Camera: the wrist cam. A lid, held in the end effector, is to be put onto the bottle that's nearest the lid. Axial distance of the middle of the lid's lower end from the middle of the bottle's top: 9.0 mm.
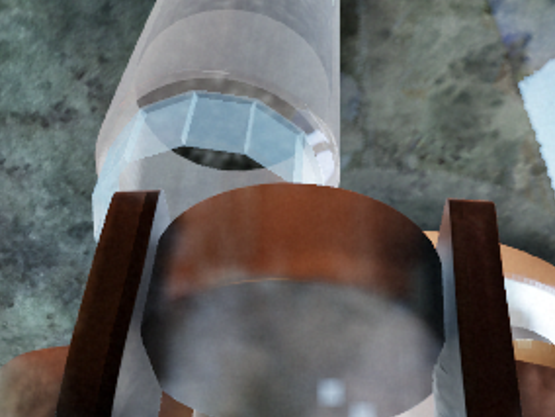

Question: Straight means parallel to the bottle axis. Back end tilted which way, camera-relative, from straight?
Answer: Away from the camera.

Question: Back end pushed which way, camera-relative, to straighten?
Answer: Toward the camera.
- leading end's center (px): (297,279)
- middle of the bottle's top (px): (204,232)
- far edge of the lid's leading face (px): (282,350)
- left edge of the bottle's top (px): (91,220)
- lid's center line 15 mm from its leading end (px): (292,368)
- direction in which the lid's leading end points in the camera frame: [0.02, -0.84, 0.54]
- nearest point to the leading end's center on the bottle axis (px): (197,274)
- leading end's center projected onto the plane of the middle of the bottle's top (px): (299,236)
